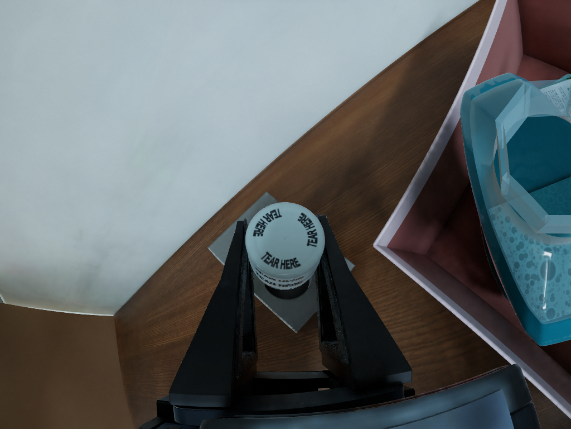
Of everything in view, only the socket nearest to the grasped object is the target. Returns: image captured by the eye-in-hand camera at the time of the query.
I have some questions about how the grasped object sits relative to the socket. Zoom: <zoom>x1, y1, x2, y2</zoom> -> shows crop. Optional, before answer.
<zoom>210, 210, 350, 350</zoom>
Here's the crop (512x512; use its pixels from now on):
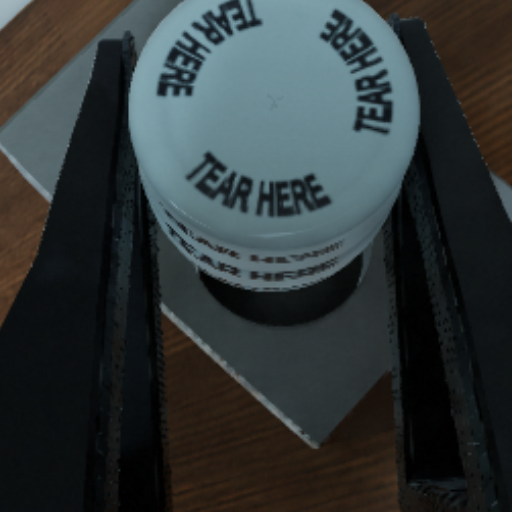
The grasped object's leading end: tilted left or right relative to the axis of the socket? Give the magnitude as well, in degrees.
Left, 0.5°
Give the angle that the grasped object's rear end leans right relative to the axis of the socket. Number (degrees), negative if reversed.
0.5
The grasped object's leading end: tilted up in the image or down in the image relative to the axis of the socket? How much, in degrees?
Up, 1.0°
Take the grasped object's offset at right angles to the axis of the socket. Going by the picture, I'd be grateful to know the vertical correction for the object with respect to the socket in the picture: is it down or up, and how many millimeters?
Up, 2.7 mm
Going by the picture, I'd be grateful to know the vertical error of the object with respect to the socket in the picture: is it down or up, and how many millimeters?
Down, 2.7 mm
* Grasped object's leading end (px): (270, 176)
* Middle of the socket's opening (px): (281, 236)
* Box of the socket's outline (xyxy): [189, 149, 372, 326]
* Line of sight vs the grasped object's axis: 14.0°
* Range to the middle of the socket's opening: 18.9 cm
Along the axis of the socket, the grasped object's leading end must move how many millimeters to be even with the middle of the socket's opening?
Unclear when looking along the axis: roughly 45 to 65 mm. A look from the side would settle it.
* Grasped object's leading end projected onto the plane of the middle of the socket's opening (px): (269, 250)
